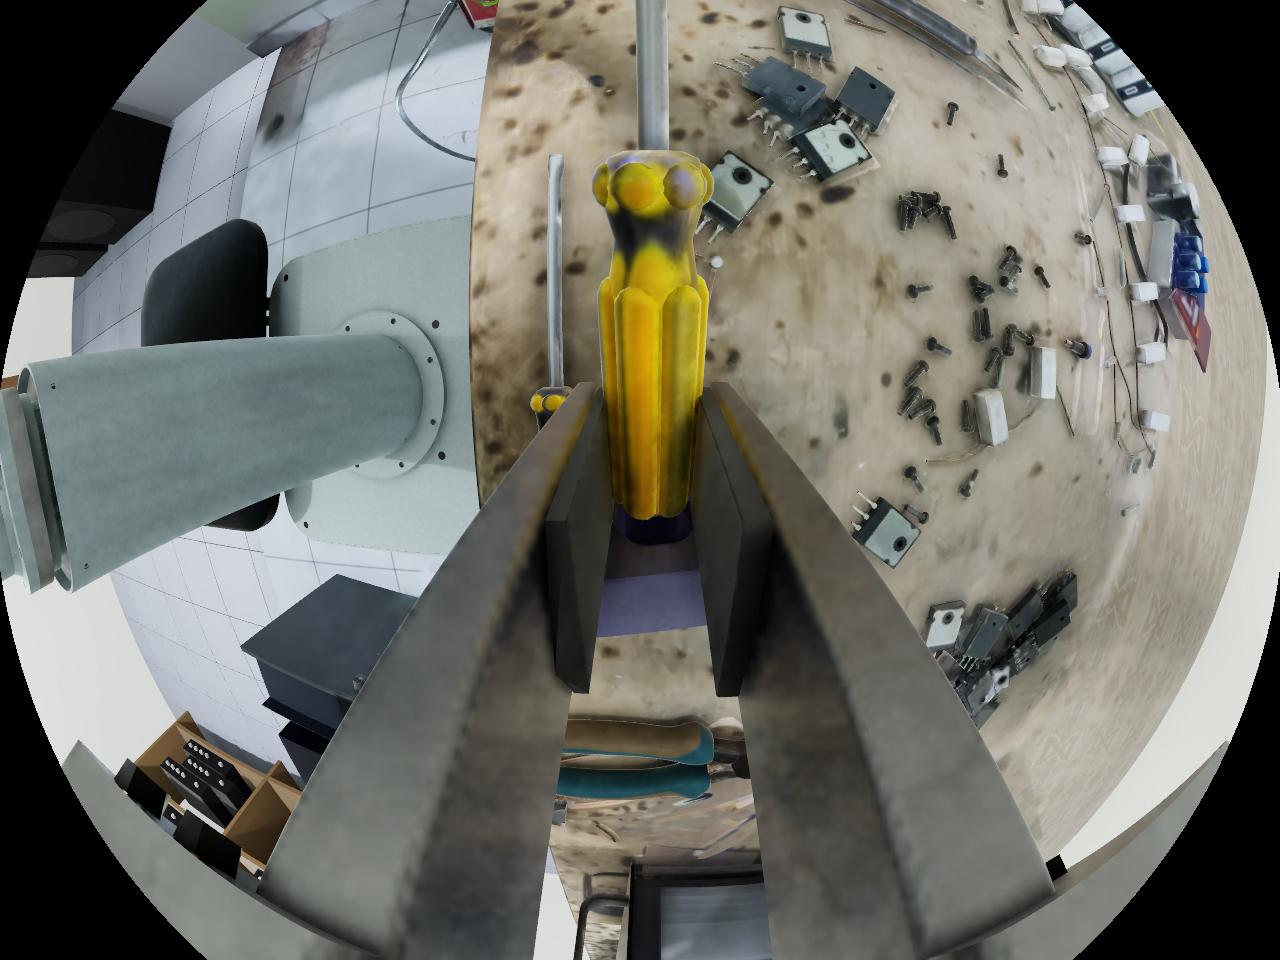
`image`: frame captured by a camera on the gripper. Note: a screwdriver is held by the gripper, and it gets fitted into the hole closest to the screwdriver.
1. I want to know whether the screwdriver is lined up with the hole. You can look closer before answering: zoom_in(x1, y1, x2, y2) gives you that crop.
zoom_in(410, 130, 840, 560)
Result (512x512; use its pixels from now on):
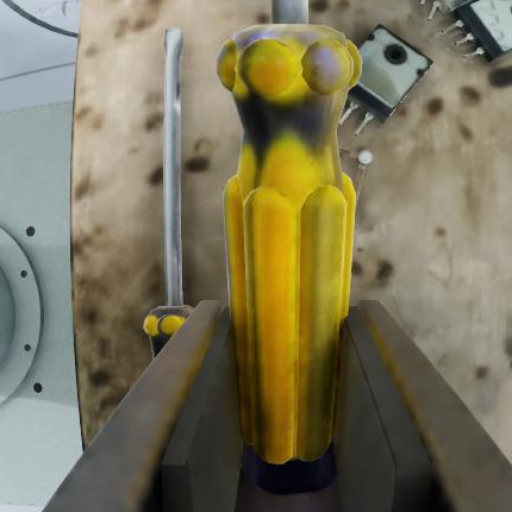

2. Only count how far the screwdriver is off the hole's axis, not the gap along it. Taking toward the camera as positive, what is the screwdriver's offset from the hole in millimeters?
-1.7 mm

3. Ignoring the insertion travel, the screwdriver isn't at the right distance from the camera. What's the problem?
It's too far from the camera.
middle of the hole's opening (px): (292, 459)

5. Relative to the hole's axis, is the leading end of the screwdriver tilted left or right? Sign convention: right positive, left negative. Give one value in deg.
-1
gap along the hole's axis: 3.7 mm
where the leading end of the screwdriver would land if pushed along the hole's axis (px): (288, 453)
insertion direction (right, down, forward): [0.02, 0.81, 0.59]
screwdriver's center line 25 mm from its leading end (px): (289, 324)

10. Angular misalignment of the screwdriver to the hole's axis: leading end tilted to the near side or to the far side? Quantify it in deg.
5 deg to the far side
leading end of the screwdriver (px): (288, 438)
